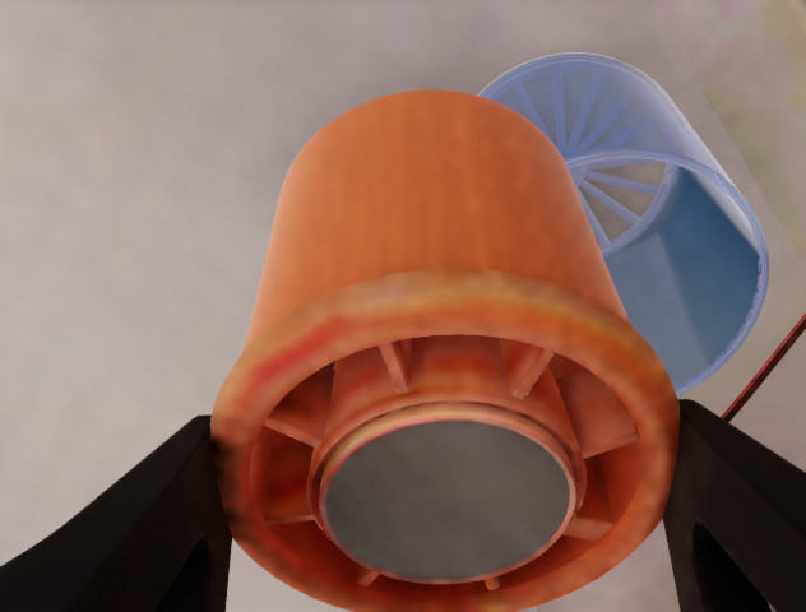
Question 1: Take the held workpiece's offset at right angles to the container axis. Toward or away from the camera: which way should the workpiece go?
Away from the camera
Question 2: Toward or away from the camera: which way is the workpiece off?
Toward the camera
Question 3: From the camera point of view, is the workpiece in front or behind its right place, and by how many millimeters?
In front, 23.8 mm
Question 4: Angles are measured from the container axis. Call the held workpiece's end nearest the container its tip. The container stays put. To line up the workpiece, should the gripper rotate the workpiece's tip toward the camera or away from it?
Rotate the tip 5.5° away from the camera.
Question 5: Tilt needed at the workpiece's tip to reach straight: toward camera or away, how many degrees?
Away, 5.5°
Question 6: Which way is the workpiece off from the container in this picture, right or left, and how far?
Left, 27.5 mm
